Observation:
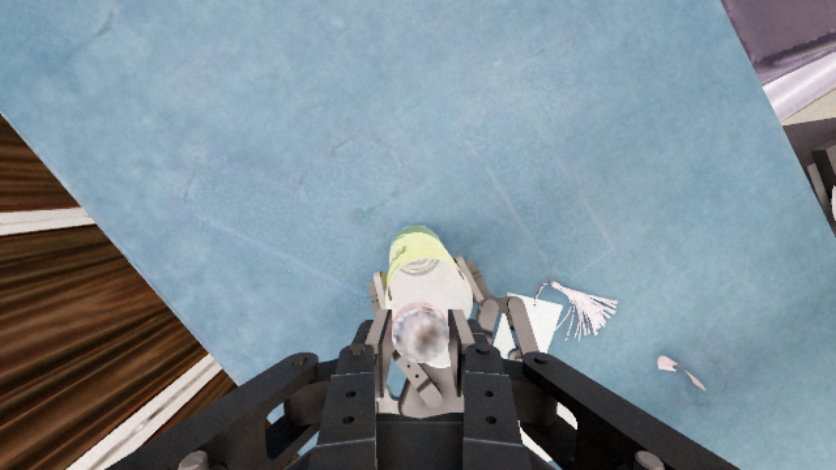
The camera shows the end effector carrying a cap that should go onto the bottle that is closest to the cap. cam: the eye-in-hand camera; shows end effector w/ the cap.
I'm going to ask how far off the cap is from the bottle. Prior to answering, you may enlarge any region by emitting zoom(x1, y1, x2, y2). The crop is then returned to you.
zoom(360, 270, 500, 410)
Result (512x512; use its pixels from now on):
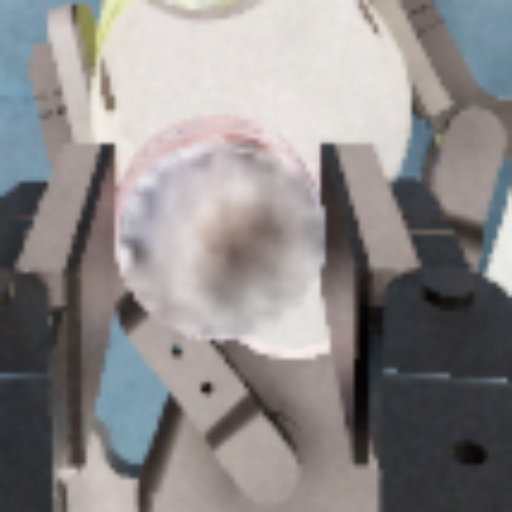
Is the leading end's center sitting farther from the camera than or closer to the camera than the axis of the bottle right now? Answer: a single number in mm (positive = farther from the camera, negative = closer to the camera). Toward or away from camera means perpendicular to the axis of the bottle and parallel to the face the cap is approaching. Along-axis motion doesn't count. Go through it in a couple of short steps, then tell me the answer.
Leading end at [217, 215], bottle at [294, 280]
Gap along the axis ≈ 6.4 mm
Pushed straight on, it lands at [216, 195]
Its miss has a component of 91.9 px closer to the camera
Scale that way ≈ 6.56 px/mm
Offset = 91.9 / 6.56 = 14.0 mm
Final answer: -14.0
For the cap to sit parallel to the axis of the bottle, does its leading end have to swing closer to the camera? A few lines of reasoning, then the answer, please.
Leading end at [217, 215]
10 mm back along its center line: [217, 245]
If it were straight, that would be at [218, 251]
The difference has a component of 5.8 px closer to the camera
At about 7.33 px/mm, that's 5.8 / 7.33 = 0.8 mm
Its back end leans asin(0.8 / 10) = 5° that way, so its leading end points farther from the camera
Final answer: yes
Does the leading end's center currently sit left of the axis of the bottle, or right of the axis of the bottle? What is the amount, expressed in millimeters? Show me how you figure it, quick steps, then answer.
Leading end at [217, 215], bottle at [294, 280]
Gap along the axis ≈ 6.4 mm
Pushed straight on, it lands at [216, 195]
Its miss has a component of 69.1 px left
Scale that way ≈ 7.0 px/mm
Offset = 69.1 / 7.0 = 9.9 mm
Final answer: left, 9.9 mm
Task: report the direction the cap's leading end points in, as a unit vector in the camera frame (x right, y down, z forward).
[0.01, -0.08, 1.00]
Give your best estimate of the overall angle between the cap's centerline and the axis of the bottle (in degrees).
5 degrees
